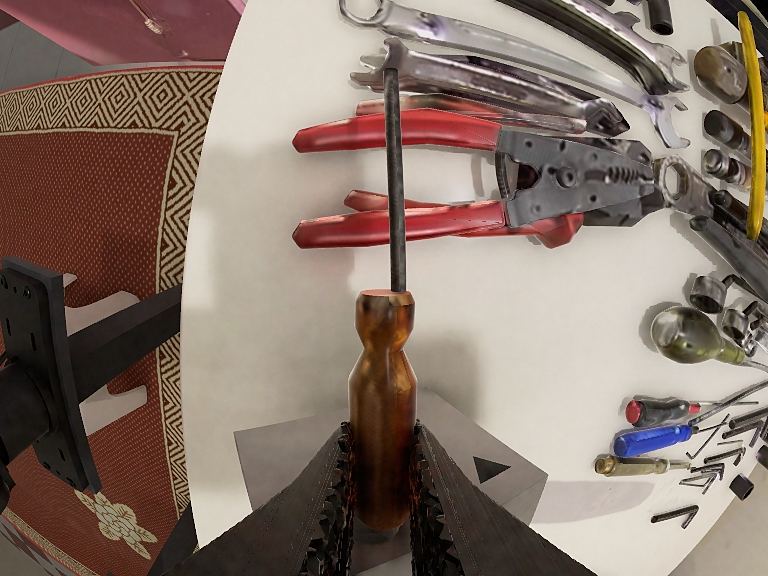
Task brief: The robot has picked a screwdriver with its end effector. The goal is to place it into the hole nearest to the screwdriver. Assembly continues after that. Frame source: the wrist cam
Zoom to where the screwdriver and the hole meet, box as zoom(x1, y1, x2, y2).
zoom(220, 236, 560, 576)
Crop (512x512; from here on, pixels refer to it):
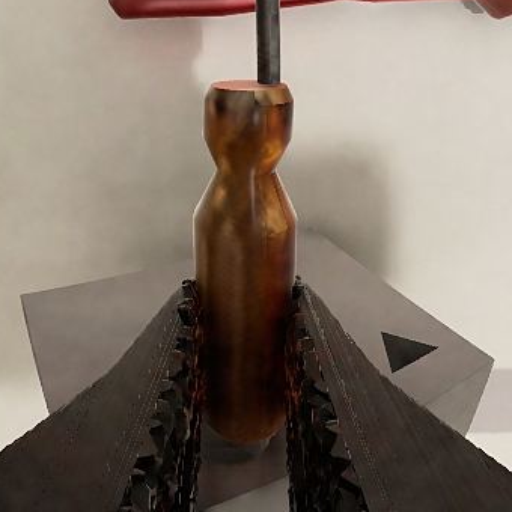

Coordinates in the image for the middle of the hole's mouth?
(225, 429)

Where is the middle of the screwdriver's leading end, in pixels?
(244, 419)

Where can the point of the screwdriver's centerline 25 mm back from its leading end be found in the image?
(245, 320)

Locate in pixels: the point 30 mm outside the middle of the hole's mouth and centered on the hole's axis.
(222, 322)

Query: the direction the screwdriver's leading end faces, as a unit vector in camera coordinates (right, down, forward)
[-0.01, 0.99, 0.12]

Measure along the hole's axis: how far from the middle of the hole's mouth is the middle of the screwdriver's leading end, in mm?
3.7 mm

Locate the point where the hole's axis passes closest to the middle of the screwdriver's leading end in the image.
(224, 418)

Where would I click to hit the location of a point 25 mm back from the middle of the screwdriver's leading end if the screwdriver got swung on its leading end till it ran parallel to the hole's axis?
(244, 329)

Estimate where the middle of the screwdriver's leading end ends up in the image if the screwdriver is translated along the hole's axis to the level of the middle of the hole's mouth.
(244, 430)

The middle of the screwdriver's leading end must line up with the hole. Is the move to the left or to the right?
left

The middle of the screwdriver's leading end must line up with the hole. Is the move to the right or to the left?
left

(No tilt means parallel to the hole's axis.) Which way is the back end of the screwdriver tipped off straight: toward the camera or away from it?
The back end is tipped away from the camera.

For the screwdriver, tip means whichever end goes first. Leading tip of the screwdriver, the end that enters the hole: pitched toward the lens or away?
Toward the lens
